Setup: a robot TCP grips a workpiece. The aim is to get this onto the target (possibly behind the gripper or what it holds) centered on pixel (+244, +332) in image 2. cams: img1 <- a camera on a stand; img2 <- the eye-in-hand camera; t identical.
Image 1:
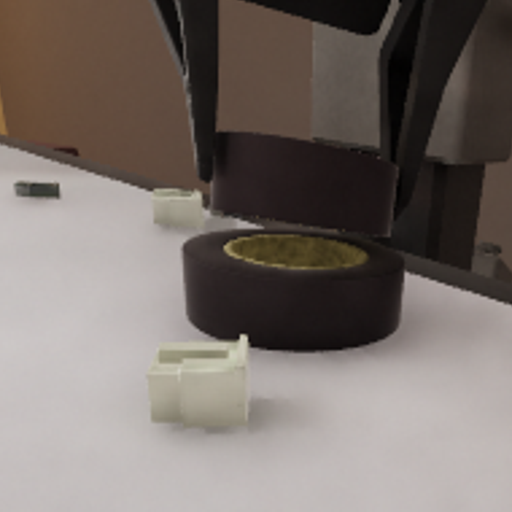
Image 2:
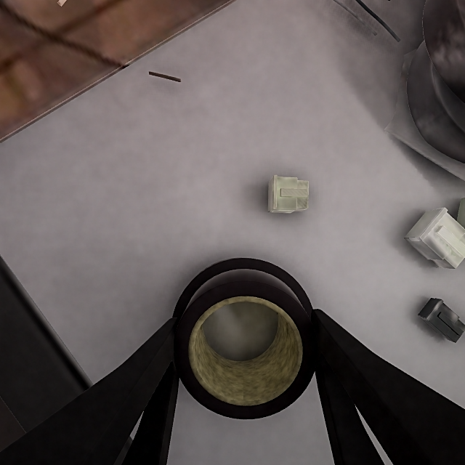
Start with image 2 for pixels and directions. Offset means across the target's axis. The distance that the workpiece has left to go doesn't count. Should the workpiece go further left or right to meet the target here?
right
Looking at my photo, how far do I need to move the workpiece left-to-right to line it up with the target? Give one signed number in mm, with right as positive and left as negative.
+1 mm
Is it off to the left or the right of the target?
left
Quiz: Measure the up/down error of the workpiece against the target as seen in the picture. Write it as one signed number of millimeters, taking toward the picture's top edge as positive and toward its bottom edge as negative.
+3 mm
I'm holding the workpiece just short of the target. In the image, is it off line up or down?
up
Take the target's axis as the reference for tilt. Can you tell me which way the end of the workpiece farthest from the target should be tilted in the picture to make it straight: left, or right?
Right
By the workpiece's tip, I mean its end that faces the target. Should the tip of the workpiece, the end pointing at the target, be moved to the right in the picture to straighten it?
No
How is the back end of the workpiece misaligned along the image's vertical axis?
Tilted down
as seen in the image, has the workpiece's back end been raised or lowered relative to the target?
it's been lowered.
